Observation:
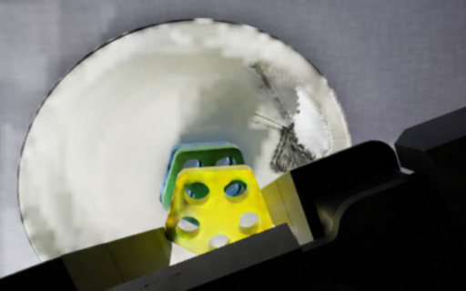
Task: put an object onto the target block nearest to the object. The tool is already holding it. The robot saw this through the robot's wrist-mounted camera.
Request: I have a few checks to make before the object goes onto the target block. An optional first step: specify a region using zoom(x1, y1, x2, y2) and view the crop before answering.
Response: zoom(130, 110, 310, 290)
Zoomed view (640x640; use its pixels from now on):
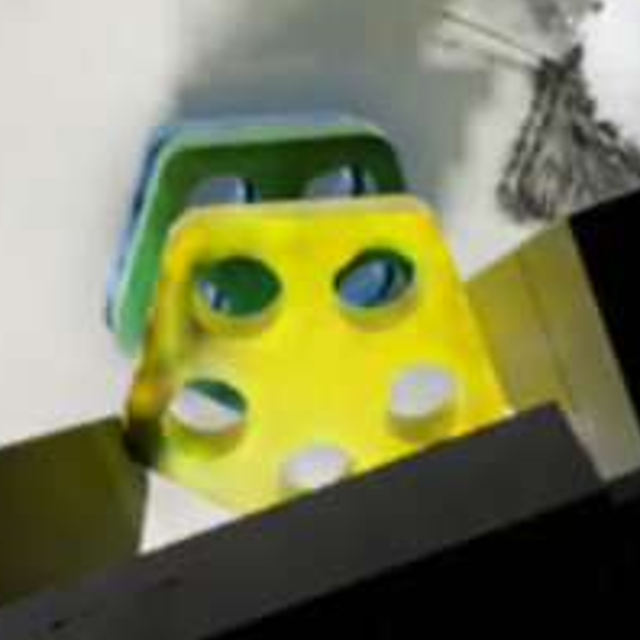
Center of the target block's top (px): (283, 279)
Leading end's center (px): (311, 353)
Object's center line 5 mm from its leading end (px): (312, 369)
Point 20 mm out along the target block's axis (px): (308, 340)
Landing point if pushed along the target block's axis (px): (288, 297)
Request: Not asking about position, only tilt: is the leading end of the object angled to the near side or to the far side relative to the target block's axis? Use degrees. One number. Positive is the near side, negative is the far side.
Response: -7
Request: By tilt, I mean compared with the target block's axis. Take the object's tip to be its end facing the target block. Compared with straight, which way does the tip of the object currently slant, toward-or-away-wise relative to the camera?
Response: Away from the camera
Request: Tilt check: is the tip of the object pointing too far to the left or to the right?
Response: right
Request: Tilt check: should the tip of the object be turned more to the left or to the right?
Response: left
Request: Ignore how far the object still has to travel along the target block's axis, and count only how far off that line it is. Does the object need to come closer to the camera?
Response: Yes.
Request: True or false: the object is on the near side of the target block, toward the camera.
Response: False
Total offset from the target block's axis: 3.3 mm
